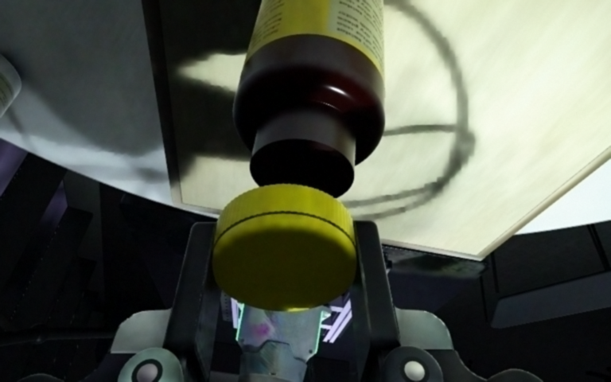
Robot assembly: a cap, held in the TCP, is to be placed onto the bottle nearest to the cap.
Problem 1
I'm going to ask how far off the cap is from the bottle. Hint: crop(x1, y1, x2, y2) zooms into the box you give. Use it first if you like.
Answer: crop(150, 110, 400, 360)
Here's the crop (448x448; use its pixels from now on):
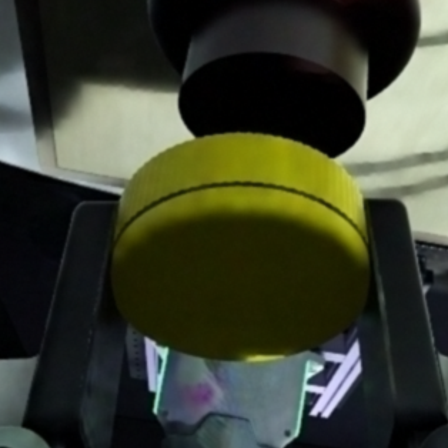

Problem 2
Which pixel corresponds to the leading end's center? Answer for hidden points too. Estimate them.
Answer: x=242, y=222

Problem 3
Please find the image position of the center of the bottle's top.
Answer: x=271, y=115

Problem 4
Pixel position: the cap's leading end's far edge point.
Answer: x=235, y=294

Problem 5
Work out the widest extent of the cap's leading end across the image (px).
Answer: 247 px

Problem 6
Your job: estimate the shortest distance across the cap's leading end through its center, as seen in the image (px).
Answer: 162 px

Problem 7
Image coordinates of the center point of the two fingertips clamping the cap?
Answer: x=243, y=231

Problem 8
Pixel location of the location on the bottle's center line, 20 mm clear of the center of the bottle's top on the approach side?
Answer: x=258, y=218

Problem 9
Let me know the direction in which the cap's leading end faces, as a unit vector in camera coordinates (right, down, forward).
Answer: [-0.02, -0.69, 0.73]

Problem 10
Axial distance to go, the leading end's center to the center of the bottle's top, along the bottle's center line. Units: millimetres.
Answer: 17.7 mm

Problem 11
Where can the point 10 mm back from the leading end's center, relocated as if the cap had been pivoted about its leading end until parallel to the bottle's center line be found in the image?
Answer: x=234, y=278

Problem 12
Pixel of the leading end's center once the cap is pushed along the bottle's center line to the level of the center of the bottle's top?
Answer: x=255, y=134

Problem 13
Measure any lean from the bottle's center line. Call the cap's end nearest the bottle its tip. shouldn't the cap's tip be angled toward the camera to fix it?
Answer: yes

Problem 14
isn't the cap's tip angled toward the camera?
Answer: no

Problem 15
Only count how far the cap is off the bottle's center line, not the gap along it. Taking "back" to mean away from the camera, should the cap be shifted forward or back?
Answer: forward

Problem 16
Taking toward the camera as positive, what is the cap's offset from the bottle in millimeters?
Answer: -6.1 mm

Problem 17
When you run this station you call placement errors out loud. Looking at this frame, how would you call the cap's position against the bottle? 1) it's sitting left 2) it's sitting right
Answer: 1

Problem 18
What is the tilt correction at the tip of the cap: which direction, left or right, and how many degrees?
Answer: Right, 5°

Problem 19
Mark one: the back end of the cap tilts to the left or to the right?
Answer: right
